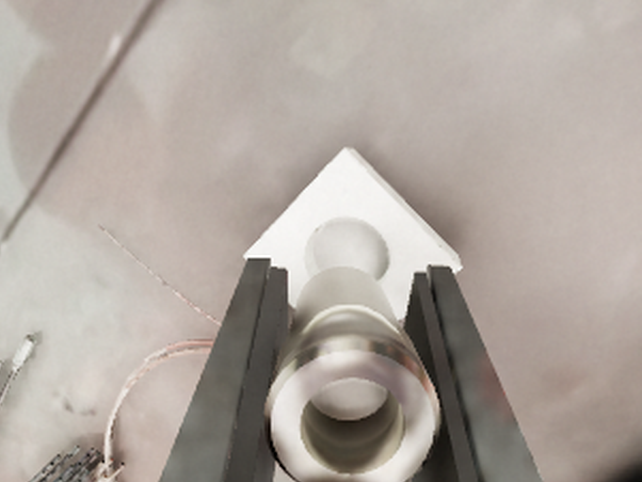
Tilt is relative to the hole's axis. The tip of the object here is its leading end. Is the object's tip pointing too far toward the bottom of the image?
Yes
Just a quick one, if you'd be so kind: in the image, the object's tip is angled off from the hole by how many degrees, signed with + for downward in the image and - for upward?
+2°
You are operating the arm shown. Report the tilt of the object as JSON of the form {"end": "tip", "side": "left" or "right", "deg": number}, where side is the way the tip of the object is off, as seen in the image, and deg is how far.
{"end": "tip", "side": "left", "deg": 12}
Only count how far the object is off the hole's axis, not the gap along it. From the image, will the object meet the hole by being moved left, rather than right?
Yes
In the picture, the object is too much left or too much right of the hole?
Too much right
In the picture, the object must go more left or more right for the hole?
More left
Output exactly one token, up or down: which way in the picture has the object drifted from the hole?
down
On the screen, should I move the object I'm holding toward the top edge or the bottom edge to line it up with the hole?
top
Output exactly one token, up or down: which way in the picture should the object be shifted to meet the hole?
up
